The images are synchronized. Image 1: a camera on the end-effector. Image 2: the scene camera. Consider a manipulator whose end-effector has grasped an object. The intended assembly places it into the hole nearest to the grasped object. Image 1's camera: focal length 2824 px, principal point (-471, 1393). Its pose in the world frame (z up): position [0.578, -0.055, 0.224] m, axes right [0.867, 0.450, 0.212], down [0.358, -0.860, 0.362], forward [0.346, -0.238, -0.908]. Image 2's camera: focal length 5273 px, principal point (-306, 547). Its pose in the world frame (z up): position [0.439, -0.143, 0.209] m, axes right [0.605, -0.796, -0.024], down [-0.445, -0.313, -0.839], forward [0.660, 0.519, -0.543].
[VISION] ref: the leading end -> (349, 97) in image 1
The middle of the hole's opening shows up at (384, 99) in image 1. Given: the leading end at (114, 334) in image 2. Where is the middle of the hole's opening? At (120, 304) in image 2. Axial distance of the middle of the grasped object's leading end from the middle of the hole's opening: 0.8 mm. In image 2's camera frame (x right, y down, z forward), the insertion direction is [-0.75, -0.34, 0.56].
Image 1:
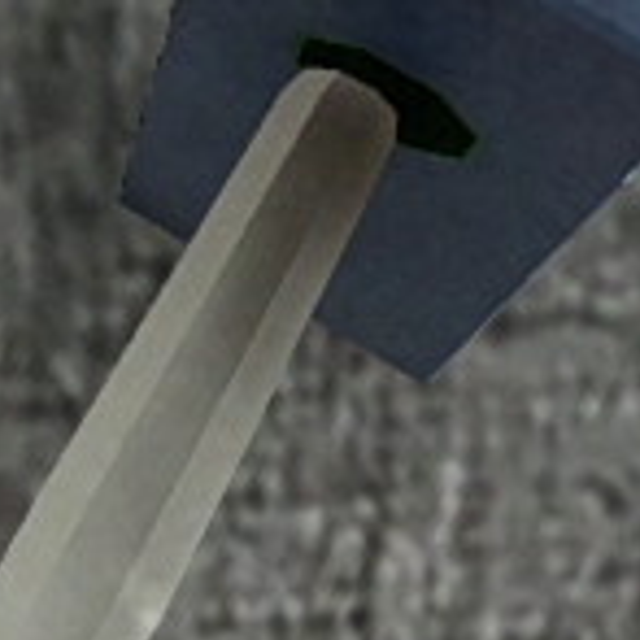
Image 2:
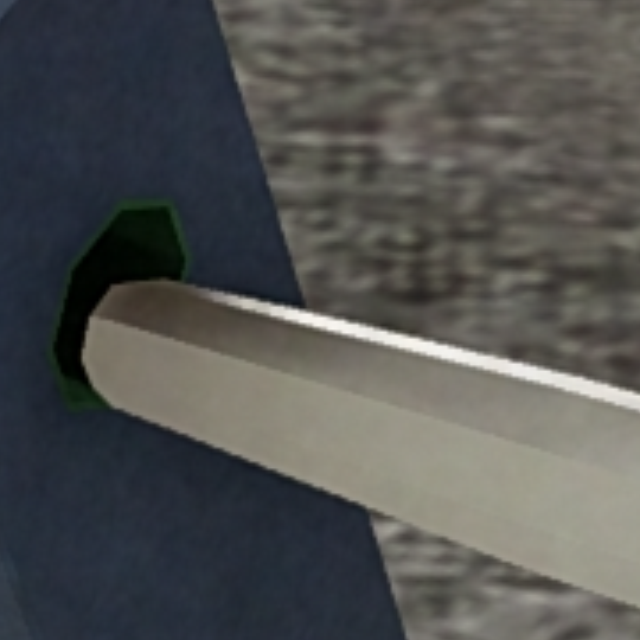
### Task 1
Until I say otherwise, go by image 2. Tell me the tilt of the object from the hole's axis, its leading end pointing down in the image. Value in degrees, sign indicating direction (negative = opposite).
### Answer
3.8
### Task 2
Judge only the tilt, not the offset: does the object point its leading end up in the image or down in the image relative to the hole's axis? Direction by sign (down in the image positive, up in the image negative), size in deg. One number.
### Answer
3.8
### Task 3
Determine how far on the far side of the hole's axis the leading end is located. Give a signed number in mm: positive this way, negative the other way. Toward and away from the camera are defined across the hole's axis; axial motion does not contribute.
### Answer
-0.7
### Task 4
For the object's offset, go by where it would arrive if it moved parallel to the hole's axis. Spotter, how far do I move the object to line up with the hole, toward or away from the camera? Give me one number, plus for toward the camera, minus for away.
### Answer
-0.7 mm
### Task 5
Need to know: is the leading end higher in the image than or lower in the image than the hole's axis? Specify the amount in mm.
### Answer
Lower, 1.6 mm
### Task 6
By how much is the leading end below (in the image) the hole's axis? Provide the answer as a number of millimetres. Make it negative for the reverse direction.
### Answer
1.6
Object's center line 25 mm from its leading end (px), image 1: (126, 507)
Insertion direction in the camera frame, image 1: [0.51, -0.84, -0.22]
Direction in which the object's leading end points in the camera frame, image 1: [0.46, -0.87, -0.18]
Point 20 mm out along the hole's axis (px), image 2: (426, 425)
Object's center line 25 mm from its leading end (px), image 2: (511, 458)
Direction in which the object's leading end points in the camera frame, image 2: [-0.77, -0.28, 0.57]
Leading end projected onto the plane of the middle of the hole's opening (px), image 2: (102, 330)
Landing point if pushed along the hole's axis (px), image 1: (357, 84)
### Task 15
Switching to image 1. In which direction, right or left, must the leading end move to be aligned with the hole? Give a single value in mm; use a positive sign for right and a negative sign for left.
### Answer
1.8
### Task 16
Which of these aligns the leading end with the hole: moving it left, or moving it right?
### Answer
Right
